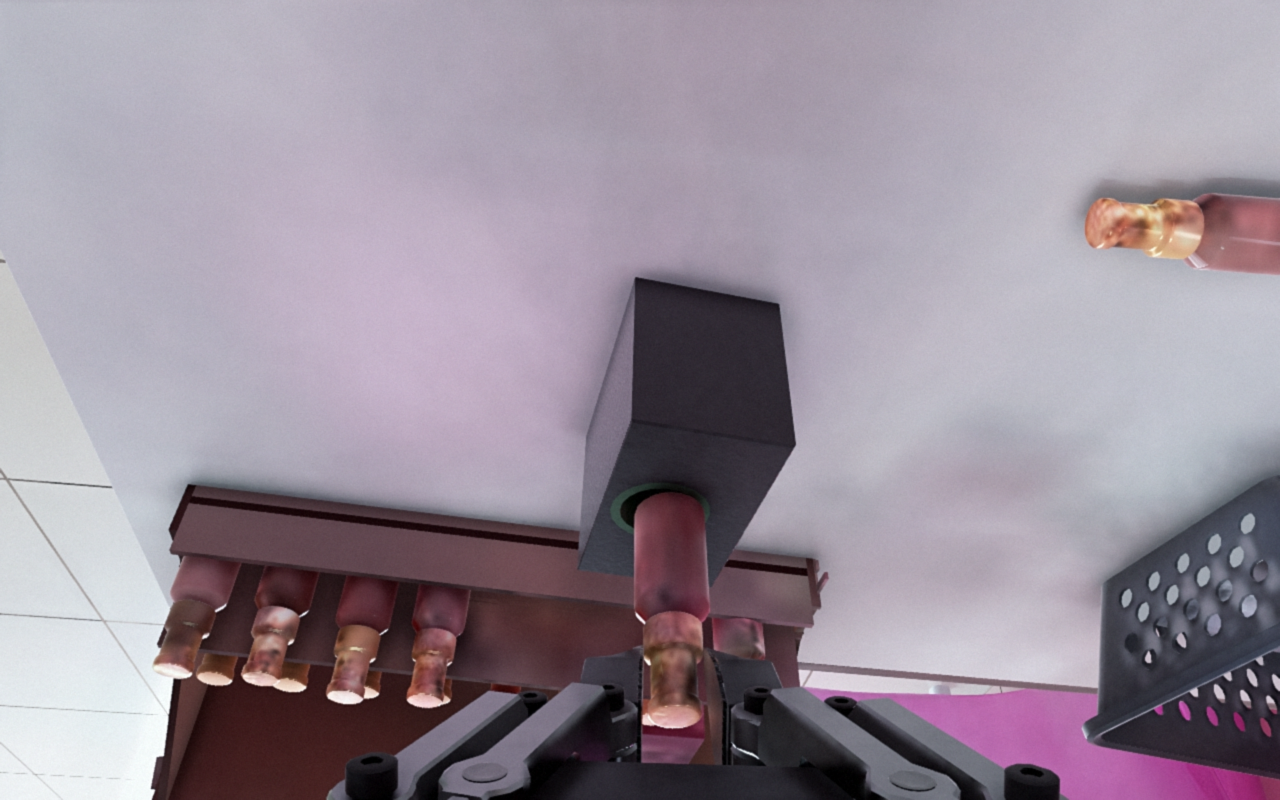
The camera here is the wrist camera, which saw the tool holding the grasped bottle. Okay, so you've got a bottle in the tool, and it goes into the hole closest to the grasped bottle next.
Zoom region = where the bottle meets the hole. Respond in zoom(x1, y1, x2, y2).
zoom(560, 470, 890, 800)
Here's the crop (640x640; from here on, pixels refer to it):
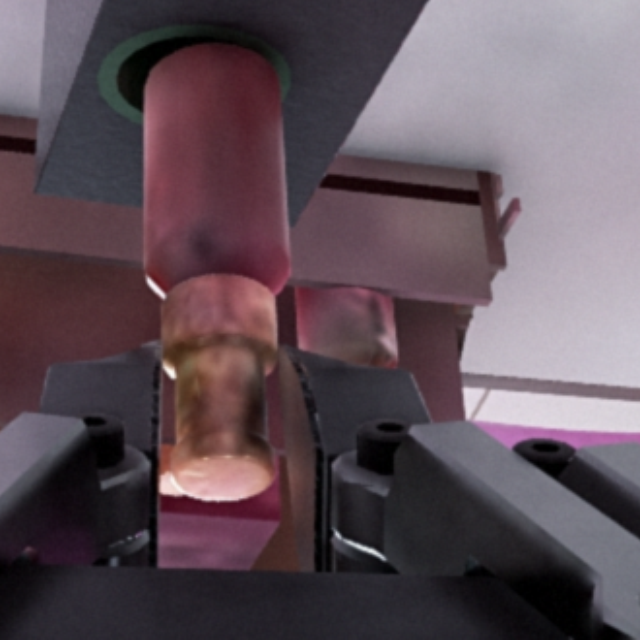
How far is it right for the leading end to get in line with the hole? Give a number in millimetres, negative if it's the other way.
-3
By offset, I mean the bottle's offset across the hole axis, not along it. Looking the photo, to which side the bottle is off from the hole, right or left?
Right
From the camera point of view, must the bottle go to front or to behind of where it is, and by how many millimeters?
To behind, 4 mm
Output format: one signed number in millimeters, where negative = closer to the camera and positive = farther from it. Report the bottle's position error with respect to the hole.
-4
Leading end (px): [212, 77]
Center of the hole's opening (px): [194, 81]
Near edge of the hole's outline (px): [193, 35]
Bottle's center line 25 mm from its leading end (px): [217, 235]
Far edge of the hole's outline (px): [194, 124]
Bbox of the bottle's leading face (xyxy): [146, 37, 278, 115]
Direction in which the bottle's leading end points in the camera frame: [-0.01, -0.74, 0.67]
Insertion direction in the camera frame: [0.02, -0.76, 0.65]
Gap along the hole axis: 2 mm
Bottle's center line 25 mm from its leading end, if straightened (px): [213, 237]
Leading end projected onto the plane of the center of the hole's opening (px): [212, 65]
